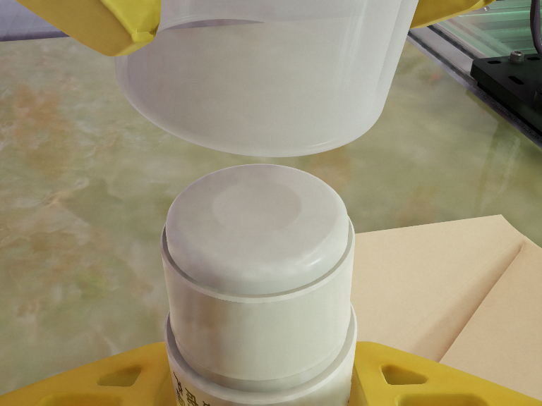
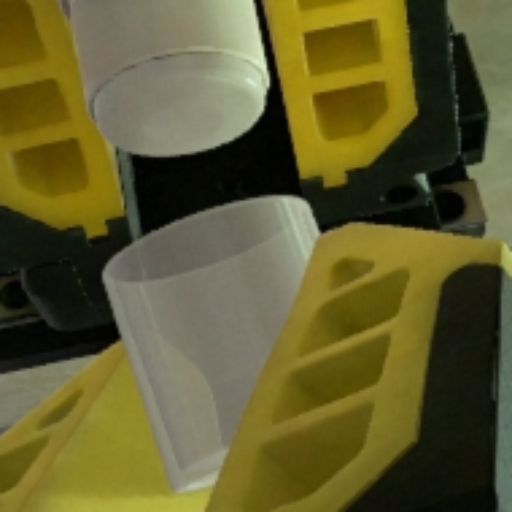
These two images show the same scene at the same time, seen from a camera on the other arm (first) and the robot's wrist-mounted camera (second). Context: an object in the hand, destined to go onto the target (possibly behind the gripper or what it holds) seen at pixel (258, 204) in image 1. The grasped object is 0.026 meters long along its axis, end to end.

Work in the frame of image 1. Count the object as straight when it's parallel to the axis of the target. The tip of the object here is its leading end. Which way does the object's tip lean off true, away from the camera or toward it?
Away

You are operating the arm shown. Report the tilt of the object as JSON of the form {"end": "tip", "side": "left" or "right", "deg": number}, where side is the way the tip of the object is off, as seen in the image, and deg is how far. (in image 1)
{"end": "tip", "side": "left", "deg": 7}
